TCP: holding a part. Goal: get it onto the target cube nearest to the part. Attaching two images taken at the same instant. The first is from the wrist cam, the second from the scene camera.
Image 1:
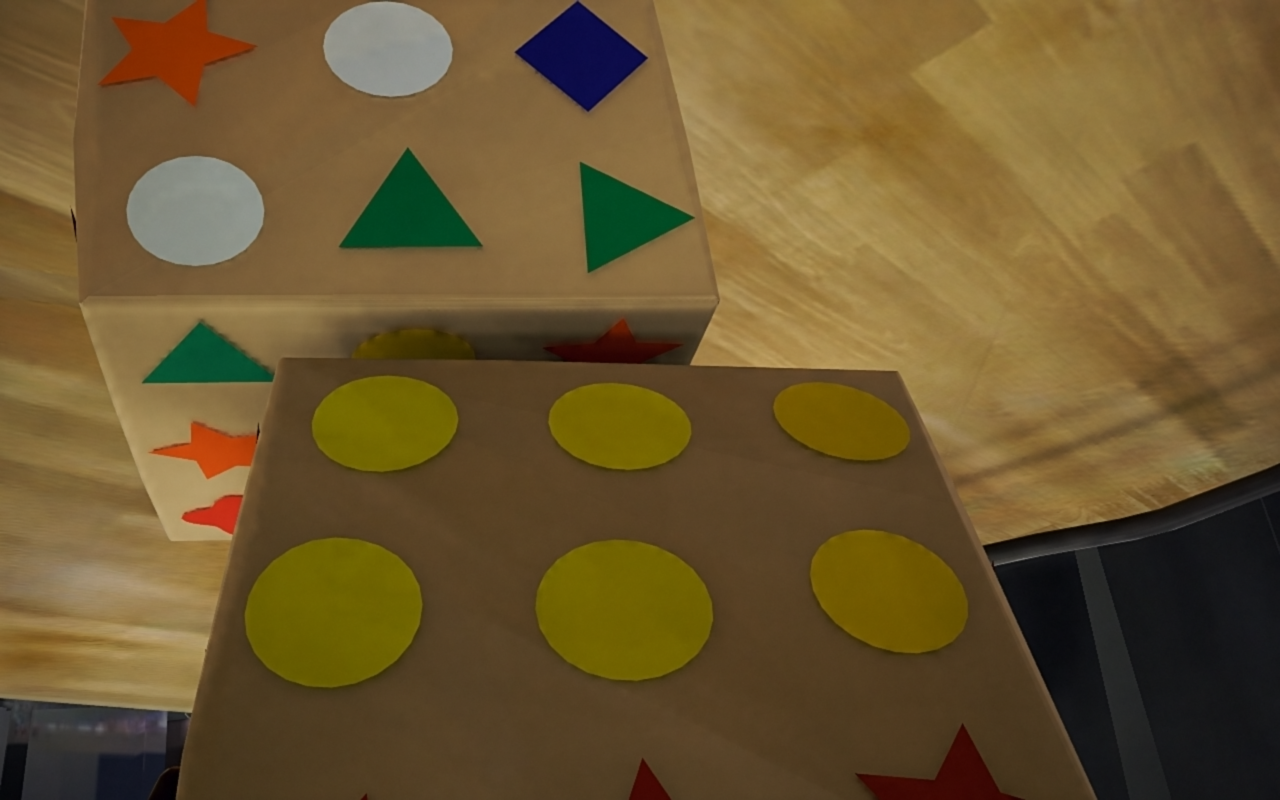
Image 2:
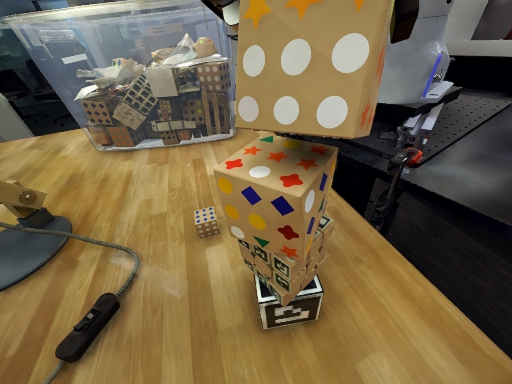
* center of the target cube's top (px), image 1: [407, 447]
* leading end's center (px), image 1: [575, 561]
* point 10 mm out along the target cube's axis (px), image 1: [410, 533]
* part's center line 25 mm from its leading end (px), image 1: [601, 781]
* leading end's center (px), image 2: [307, 133]
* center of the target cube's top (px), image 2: [277, 156]
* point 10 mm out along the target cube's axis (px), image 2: [276, 141]
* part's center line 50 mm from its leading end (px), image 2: [322, 21]
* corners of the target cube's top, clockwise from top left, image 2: [211, 167], [263, 132], [339, 145], [300, 196]
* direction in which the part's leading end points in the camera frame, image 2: [-0.06, 0.94, 0.32]
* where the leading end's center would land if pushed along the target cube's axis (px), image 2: [305, 158]
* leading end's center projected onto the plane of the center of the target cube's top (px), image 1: [560, 426]

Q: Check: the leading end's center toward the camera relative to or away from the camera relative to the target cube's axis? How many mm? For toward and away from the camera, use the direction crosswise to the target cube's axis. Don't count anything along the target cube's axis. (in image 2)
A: toward, 3.3 mm

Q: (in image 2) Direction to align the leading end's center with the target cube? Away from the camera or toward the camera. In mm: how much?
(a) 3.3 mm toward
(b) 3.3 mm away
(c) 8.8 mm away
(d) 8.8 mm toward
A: b

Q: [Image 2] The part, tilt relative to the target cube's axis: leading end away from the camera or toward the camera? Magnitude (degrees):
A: toward, 20.4°

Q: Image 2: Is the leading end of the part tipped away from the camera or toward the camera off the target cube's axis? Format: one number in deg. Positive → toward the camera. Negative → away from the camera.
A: 20.4

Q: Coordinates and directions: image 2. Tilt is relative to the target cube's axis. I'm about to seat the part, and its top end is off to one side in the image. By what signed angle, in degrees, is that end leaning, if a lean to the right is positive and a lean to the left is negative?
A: 5.8°

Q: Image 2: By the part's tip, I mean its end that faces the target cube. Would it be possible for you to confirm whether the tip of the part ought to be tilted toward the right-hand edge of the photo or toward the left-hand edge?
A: It ought to be tilted toward the right-hand edge.

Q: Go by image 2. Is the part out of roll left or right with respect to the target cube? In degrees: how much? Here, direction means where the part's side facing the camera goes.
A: right, 1.8°

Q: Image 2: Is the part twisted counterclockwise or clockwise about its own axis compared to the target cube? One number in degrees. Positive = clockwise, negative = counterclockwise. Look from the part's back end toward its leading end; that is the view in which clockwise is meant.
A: -1.8

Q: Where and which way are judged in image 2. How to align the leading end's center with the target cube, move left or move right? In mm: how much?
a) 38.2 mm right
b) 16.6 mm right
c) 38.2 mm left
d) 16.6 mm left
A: d

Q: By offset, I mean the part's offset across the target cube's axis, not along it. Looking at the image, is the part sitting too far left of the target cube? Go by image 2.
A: No

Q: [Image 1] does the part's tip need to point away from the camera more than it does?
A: no

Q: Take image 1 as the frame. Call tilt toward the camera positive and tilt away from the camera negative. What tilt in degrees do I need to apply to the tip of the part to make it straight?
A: +21.2°
